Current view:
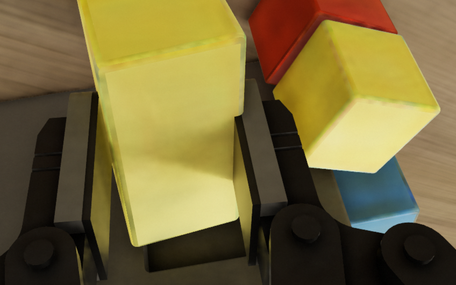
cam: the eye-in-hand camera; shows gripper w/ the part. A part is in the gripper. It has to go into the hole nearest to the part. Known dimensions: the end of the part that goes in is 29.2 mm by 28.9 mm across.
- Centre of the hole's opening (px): (191, 217)
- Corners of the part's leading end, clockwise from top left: (112, 166), (208, 143), (240, 221), (133, 250)
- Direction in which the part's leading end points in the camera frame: [0.02, 0.70, 0.71]
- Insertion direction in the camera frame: [0.07, 0.61, 0.79]
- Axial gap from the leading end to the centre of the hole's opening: 1.61 cm
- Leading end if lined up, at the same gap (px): (185, 190)
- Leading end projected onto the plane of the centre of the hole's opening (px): (180, 219)
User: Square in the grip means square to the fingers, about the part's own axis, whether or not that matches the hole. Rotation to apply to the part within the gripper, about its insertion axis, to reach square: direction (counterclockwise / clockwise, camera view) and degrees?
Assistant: clockwise, 12°
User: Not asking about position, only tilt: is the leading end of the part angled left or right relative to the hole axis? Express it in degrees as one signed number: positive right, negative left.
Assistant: -4
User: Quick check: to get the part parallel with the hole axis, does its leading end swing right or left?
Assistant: Right
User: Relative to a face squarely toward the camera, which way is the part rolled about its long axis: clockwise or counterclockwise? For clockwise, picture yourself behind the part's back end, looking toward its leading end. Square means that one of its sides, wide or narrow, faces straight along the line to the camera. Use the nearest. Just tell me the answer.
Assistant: Counterclockwise
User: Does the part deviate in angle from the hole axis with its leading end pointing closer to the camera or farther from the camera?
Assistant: Closer
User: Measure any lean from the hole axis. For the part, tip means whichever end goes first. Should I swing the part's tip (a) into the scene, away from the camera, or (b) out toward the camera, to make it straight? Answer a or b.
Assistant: a
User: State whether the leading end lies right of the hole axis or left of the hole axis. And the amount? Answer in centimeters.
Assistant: Left, 0.34 cm
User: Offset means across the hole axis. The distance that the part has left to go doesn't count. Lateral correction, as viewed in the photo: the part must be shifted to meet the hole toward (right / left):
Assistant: Right
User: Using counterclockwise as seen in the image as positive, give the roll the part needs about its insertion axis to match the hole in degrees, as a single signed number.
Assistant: -9
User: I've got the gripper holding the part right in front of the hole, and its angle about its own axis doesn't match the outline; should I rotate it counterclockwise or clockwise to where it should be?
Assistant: Rotate it 9° clockwise.
